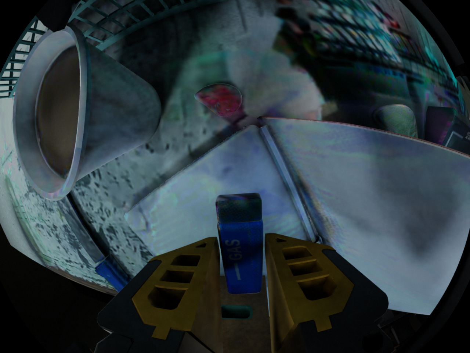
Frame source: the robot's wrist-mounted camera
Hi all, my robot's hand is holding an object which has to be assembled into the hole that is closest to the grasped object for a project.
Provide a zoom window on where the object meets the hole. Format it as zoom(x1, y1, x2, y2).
zoom(170, 193, 330, 353)
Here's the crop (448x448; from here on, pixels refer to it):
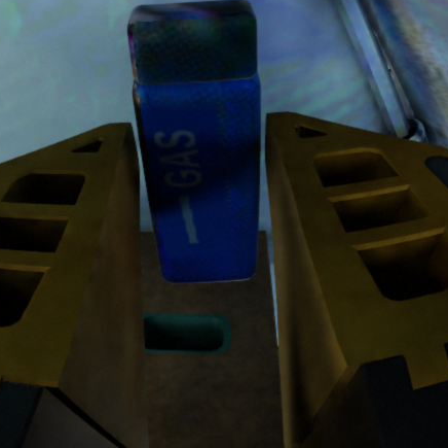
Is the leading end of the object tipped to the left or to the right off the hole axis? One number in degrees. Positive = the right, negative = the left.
1
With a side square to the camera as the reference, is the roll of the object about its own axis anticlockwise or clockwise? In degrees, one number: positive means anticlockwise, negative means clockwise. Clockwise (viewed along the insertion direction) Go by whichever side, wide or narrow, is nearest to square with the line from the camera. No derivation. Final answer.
-1
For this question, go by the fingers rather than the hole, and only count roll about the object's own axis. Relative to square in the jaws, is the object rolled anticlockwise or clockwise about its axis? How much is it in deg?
0°
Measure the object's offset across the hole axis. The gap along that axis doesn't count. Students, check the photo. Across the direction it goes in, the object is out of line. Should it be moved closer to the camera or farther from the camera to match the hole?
Closer
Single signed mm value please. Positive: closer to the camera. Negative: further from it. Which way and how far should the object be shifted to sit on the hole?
1.7
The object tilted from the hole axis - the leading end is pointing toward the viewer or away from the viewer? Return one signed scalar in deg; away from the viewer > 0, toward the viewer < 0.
0
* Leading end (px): (208, 270)
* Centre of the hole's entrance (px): (180, 333)
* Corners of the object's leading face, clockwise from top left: (164, 256), (252, 252), (255, 282), (163, 287)
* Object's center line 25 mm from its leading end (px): (204, 198)
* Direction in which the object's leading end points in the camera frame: [0.07, 0.95, 0.29]
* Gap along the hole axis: 27.7 mm
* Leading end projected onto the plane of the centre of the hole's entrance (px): (210, 326)
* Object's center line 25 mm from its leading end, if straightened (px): (206, 198)
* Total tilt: 1°
